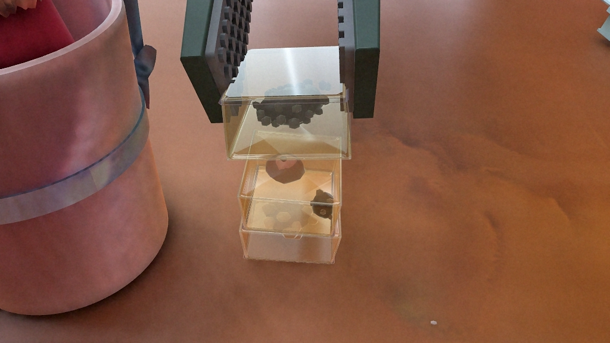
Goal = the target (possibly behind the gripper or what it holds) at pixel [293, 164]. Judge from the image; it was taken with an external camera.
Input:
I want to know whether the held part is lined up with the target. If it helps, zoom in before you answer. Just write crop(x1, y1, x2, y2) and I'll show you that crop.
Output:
crop(160, 20, 440, 300)
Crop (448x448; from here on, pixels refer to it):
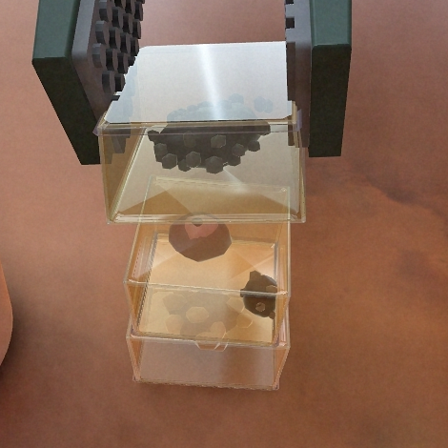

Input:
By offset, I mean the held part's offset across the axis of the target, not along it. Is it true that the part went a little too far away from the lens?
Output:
No

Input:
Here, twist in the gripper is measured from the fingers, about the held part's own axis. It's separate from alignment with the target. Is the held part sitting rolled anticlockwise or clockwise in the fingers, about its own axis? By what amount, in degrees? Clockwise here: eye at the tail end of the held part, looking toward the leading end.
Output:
clockwise, 1°

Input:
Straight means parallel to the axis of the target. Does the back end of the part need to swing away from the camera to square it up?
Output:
No

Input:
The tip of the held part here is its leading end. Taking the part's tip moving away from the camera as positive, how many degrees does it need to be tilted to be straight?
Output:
6°

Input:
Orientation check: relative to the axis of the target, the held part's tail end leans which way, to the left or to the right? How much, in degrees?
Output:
left, 7°

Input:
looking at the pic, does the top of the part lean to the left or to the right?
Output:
left

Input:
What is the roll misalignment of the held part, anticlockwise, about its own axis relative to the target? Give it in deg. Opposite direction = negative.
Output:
-1

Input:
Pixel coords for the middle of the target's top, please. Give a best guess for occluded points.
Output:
(213, 230)

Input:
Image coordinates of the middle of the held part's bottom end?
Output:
(214, 169)

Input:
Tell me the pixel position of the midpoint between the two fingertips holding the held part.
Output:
(200, 94)

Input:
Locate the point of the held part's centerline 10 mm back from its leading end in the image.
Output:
(209, 113)

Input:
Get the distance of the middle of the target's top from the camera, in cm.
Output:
12.9 cm

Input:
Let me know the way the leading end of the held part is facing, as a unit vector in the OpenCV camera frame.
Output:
[0.07, 0.80, 0.60]

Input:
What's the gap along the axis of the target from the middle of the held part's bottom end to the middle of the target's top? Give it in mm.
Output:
19.2 mm

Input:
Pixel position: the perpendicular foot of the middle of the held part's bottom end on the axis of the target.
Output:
(218, 146)

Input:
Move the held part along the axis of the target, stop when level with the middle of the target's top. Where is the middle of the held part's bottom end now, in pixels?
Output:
(210, 254)

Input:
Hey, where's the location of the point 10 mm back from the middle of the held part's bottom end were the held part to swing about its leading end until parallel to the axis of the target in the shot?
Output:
(217, 116)

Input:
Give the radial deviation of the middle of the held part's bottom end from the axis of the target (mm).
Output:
6.8 mm
